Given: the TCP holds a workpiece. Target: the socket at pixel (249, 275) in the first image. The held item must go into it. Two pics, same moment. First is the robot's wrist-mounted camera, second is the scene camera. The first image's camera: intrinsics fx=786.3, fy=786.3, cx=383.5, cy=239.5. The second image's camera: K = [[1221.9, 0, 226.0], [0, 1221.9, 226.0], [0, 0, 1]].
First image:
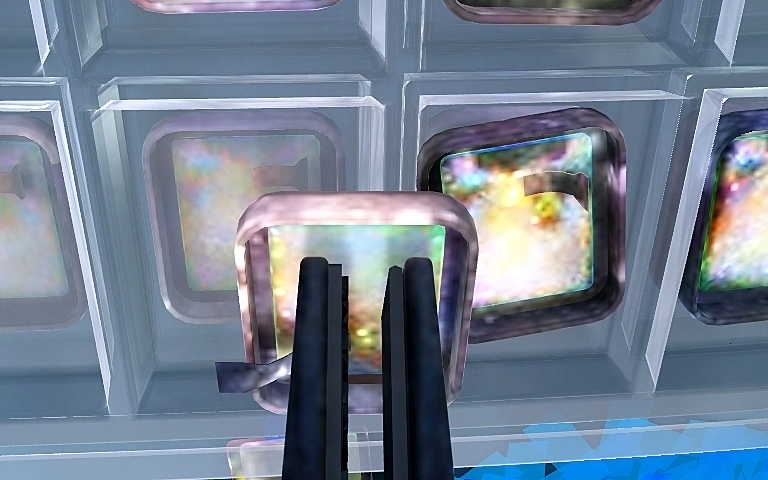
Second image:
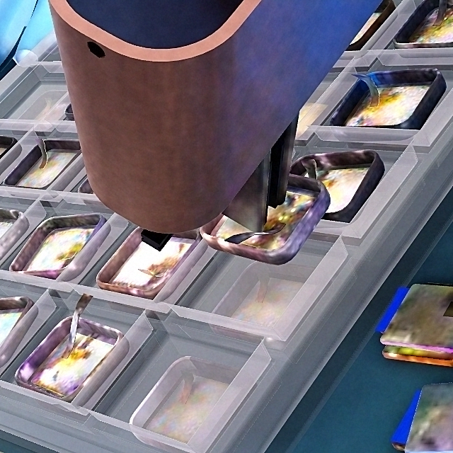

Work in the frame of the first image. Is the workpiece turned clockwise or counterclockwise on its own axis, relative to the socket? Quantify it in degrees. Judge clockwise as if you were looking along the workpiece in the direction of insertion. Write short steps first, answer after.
Across its leading end, its midline runs from (248, 293) to (463, 292)
Matched to the socket, that would run from (248, 292) to (463, 292)
So it's rolled about 0°
So: 0°
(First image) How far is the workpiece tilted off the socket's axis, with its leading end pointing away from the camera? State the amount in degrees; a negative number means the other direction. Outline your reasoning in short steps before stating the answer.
Leading end at (356, 292)
10 mm back along its center line: (357, 330)
If it were straight, that would be at (360, 323)
The difference has a component of 7.1 px away from the camera
At about 4.86 px/mm, that's 7.1 / 4.86 = 1.5 mm
Its tail end leans asin(1.5 / 10) = 9° that way, so its leading end points towards the camera
So: -9
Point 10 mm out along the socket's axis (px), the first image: (246, 305)
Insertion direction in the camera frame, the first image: [-0.09, -0.47, 0.88]
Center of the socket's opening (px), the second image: (249, 268)
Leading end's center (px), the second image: (269, 222)
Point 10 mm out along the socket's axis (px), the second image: (237, 250)
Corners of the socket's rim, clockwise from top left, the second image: (230, 217), (342, 231), (271, 326), (161, 302)
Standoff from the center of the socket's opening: 6.4 mm
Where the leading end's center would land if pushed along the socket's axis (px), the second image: (276, 233)
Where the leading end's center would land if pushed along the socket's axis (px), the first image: (354, 274)
